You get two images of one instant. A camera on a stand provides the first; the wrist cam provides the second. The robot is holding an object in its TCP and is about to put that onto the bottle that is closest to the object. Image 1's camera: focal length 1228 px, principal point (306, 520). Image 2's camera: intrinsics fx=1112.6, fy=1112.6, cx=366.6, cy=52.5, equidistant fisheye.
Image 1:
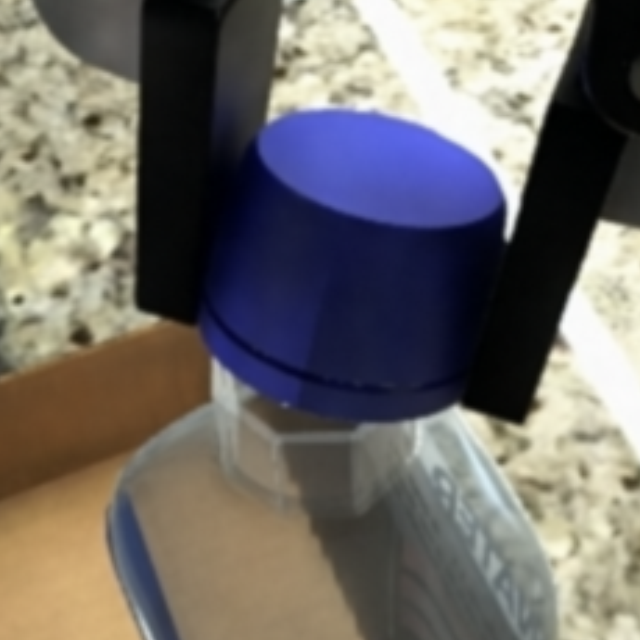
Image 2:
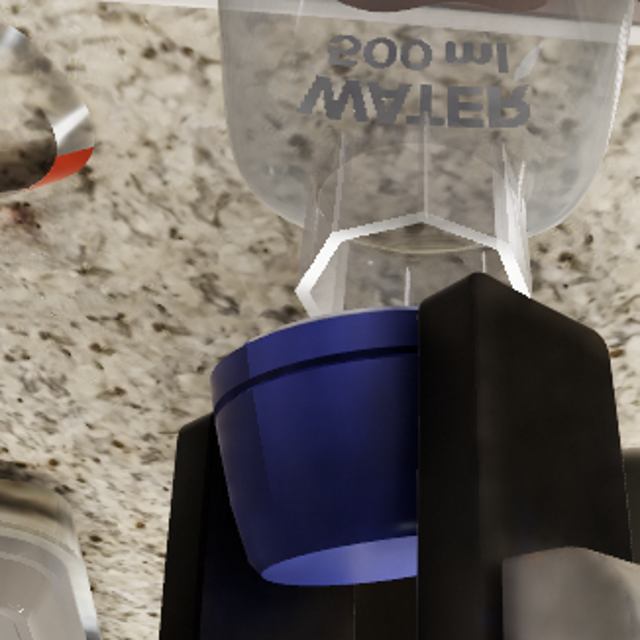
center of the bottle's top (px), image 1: (313, 357)
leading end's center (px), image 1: (338, 343)
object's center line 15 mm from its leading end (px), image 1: (368, 222)
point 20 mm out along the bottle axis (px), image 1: (306, 240)
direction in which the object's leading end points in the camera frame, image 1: [-0.19, 0.74, 0.65]
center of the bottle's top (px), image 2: (415, 299)
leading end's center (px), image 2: (359, 361)
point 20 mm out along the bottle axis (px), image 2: (411, 447)
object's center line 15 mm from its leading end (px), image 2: (378, 499)
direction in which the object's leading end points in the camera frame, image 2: [-0.13, -0.81, 0.58]
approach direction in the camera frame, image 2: [0.05, -0.56, 0.83]
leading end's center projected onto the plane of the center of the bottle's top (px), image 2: (363, 302)
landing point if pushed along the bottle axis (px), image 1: (340, 389)
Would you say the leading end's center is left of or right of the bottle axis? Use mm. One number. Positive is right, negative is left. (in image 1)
2.9
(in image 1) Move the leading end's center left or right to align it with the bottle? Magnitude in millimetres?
2.9 mm left
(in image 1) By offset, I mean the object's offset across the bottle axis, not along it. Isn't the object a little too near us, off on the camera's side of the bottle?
Yes
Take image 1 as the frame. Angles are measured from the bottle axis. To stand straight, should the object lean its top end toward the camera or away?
toward
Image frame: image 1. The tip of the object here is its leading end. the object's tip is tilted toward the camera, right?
yes
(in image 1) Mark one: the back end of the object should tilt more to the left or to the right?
left
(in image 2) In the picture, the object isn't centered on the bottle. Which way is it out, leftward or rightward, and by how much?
Leftward, 5.6 mm
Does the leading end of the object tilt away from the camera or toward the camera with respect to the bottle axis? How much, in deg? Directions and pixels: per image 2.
20° toward
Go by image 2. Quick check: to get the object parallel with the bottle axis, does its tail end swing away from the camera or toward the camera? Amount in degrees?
20° toward
